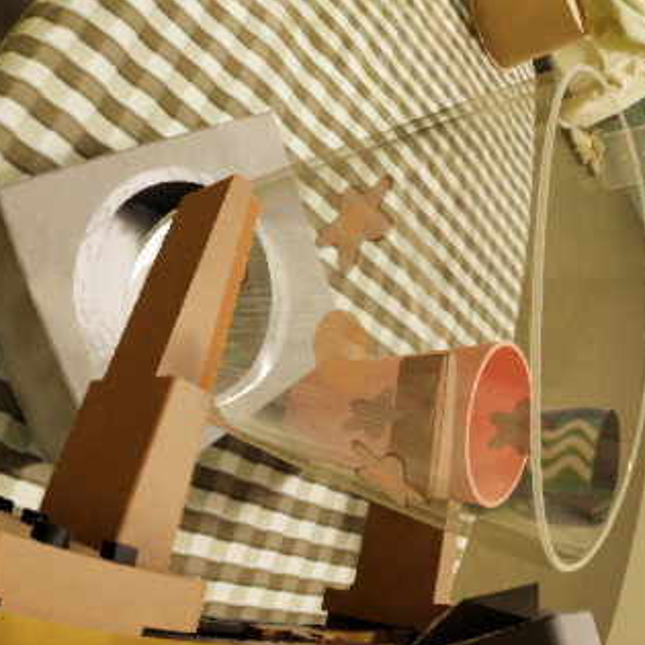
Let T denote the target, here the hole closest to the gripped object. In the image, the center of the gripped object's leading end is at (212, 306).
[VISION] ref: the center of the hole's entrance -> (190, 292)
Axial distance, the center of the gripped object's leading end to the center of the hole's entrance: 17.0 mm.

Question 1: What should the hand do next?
Tilt the gripped object's back end 4° up in the image, pivoting on its leading end. Move the gripped object 4.2 mm up in the image and 5.6 mm away from the camera. Then push it straight in.

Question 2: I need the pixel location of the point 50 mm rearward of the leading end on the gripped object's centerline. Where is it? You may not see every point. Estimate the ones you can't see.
(370, 315)

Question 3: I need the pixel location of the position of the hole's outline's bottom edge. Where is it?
(197, 403)

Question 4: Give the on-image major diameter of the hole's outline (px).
223 px

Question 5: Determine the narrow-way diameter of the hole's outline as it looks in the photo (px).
183 px

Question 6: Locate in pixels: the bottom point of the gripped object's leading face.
(214, 408)

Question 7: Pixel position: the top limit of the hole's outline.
(184, 180)

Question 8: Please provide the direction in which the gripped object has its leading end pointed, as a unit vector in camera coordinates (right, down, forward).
[-0.66, 0.06, 0.75]

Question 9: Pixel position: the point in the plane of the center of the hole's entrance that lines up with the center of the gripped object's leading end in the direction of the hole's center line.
(174, 307)
